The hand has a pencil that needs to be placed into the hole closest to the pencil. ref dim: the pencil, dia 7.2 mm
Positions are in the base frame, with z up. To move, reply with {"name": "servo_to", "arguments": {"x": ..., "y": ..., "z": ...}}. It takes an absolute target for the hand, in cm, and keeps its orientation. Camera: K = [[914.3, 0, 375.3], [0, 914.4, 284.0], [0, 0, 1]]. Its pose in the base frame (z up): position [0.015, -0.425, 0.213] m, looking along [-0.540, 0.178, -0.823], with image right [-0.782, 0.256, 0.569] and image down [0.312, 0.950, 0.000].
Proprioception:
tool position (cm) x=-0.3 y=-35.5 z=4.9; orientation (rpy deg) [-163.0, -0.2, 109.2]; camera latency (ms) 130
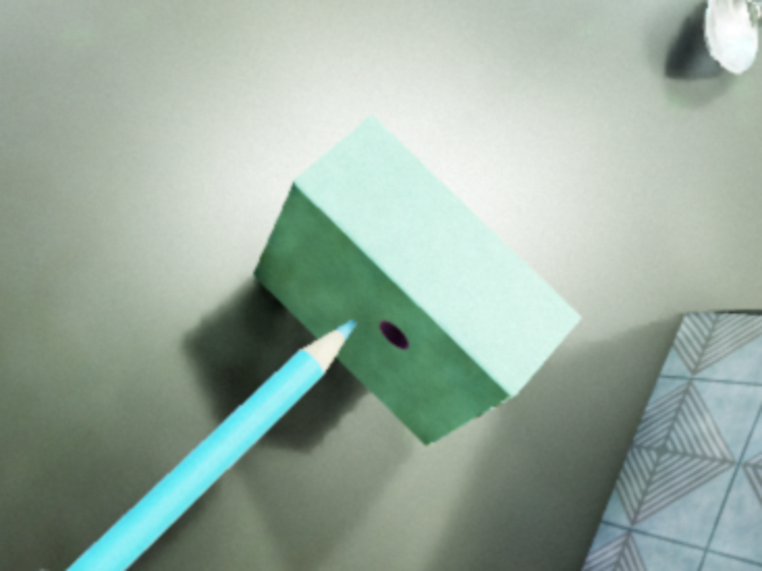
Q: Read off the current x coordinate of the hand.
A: -0.3 cm
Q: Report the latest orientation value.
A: [-163.0, -0.2, 109.2]
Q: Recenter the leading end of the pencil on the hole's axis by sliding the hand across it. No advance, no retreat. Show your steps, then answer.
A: Now at x=-0.3 y=-35.5 z=4.9
Move by x=-0.3 y=0.8 z=0.2
x: -0.3 - 0.3 = -0.6
y: -35.5 + 0.8 = -34.7
z: 4.9 + 0.2 = 5.1
Final answer: {"name": "servo_to", "arguments": {"x": -0.6, "y": -34.7, "z": 5.1}}
